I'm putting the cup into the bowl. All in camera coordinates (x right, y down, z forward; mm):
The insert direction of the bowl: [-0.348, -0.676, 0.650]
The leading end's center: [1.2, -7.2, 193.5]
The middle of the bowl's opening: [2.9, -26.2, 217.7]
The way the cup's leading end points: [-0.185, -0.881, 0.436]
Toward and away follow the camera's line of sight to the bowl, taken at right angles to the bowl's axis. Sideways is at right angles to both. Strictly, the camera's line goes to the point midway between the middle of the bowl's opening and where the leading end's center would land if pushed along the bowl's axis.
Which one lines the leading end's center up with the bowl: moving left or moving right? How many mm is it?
10 mm right
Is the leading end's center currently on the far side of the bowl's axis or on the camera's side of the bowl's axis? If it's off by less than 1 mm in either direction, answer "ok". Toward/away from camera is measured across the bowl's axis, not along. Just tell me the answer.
camera's side
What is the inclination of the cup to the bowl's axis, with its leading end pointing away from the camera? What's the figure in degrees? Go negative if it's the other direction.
-13
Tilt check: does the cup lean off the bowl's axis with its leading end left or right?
right
